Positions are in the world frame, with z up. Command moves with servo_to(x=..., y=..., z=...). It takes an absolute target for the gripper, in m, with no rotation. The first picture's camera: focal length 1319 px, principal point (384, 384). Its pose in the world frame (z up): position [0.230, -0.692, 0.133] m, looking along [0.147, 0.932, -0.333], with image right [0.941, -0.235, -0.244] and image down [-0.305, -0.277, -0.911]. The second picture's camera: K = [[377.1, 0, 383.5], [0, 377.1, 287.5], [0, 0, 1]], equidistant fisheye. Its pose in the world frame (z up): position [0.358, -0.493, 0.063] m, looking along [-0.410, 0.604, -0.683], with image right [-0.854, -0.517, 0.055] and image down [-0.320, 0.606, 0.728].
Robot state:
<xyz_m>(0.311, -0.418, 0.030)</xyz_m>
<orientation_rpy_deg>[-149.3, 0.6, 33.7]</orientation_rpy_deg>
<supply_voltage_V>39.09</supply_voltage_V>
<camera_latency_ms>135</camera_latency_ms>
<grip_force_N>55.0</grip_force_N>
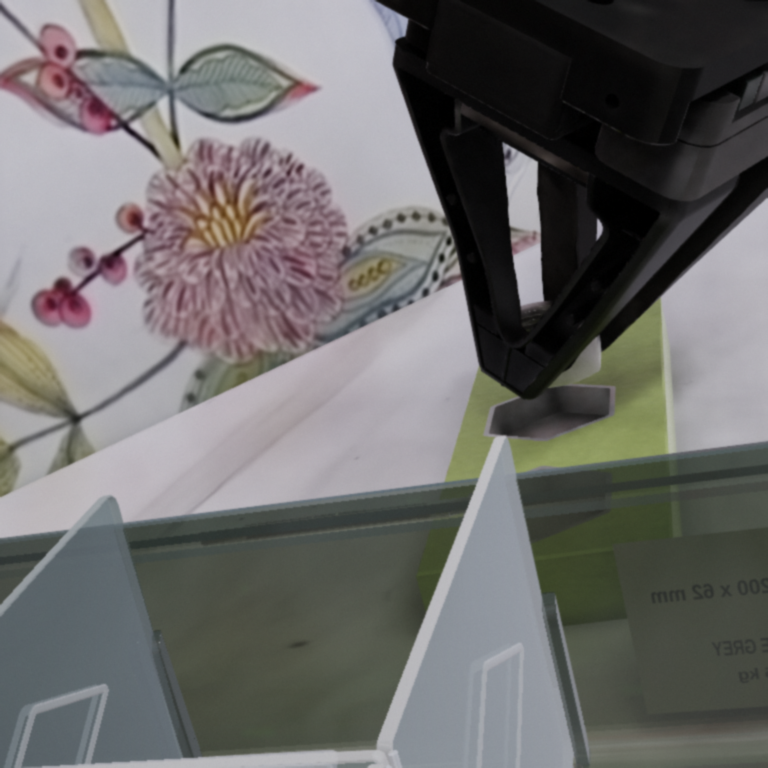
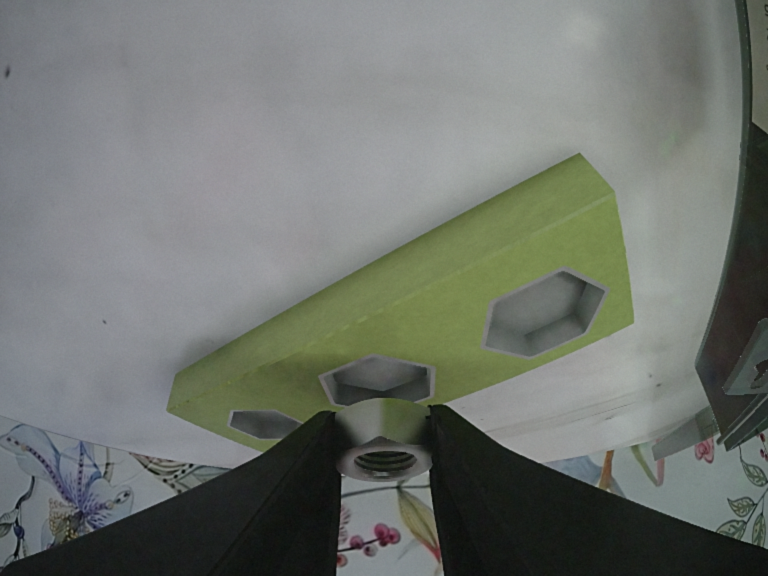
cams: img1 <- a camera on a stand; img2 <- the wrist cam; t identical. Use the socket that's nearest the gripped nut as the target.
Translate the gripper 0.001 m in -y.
servo_to(x=0.311, y=-0.419, z=0.030)
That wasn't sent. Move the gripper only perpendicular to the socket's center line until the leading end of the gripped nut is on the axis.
servo_to(x=0.310, y=-0.415, z=0.030)
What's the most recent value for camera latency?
135 ms
